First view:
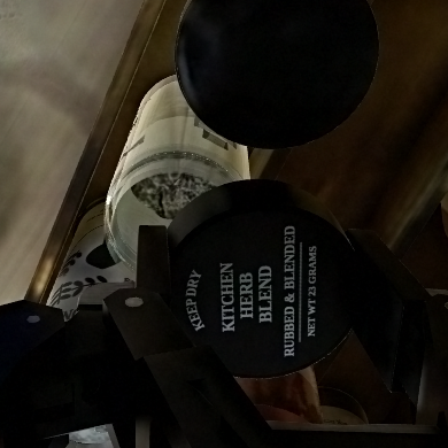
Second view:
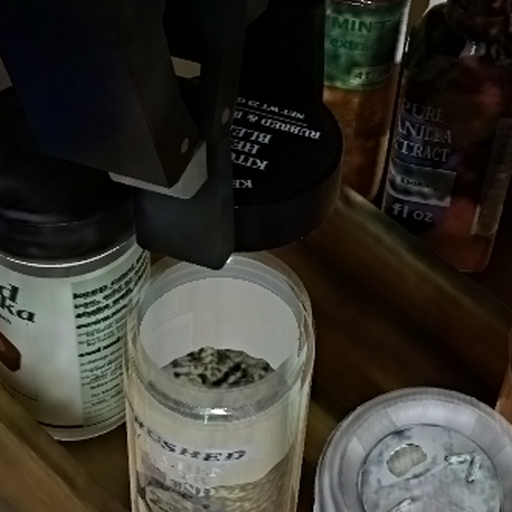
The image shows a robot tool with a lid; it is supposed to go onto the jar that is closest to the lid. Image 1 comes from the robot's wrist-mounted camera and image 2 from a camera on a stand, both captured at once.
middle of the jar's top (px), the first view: (175, 233)
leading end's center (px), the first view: (251, 265)
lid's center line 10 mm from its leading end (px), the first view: (258, 287)
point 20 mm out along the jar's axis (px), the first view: (170, 270)
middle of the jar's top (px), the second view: (220, 314)
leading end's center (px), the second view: (237, 179)
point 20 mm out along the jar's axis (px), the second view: (221, 263)
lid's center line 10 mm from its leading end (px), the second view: (238, 148)
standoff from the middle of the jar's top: 24 mm
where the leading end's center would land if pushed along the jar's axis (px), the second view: (234, 242)
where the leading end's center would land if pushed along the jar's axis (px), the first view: (248, 220)
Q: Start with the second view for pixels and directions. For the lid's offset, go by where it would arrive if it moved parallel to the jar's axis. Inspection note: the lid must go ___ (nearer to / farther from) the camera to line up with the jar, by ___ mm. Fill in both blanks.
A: Nearer to, 22 mm
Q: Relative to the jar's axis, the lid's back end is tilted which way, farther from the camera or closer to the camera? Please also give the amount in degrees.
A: farther, 7°
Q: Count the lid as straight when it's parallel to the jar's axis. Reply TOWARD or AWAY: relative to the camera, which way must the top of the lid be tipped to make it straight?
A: TOWARD
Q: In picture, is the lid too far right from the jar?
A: Yes
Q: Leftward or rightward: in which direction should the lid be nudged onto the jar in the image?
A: Leftward
